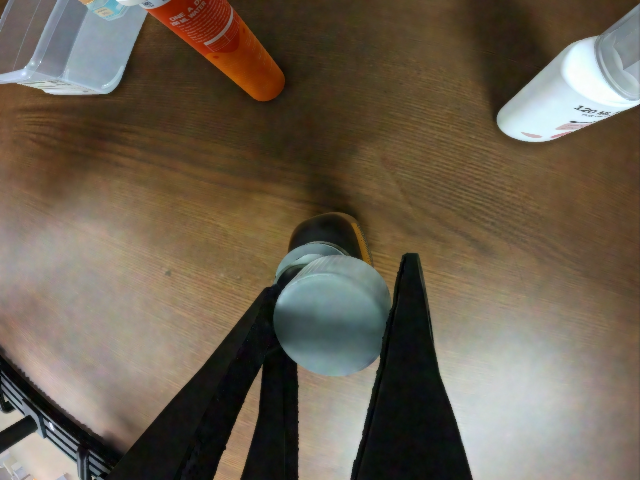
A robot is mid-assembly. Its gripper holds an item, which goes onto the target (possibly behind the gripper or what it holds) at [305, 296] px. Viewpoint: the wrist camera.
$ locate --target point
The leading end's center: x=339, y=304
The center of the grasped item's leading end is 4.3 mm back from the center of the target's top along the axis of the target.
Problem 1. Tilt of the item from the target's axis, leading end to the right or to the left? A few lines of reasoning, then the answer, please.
Leading end at x=339, y=304
10 mm back along its center line: x=332, y=318
If it were straight, that would be at x=335, y=314
The difference has a component of 2.2 px to the left
At about 3.79 px/mm, that's 2.2 / 3.79 = 0.6 mm
Its back end leans asin(0.6 / 10) = 3° that way, so its leading end points to the right
Answer: Right

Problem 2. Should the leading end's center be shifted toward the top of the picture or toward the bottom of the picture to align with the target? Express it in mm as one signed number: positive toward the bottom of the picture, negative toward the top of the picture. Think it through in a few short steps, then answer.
Leading end at x=339, y=304, target at x=305, y=296
Gap along the axis ≈ 4.3 mm
Pushed straight on, it lands at x=341, y=300
Its miss has a component of 2.9 px toward the bottom of the picture
Scale that way ≈ 3.15 px/mm
Offset = 2.9 / 3.15 = 0.9 mm
Answer: -0.9

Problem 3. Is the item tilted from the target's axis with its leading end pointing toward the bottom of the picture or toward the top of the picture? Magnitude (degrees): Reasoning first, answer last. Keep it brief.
Leading end at x=339, y=304
10 mm back along its center line: x=332, y=318
If it were straight, that would be at x=335, y=314
The difference has a component of 4.3 px toward the bottom of the picture
At about 3.6 px/mm, that's 4.3 / 3.6 = 1.2 mm
Its back end leans asin(1.2 / 10) = 7° that way, so its leading end points toward the top of the picture
Answer: Up, 7 degrees

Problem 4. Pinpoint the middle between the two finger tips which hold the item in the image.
x=339, y=294

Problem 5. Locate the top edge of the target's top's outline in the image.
x=305, y=260

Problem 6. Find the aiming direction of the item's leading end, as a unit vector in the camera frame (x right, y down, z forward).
[0.24, -0.19, 0.95]

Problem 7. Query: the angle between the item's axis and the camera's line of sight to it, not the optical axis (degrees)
25 degrees

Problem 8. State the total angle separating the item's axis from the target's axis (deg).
8 degrees
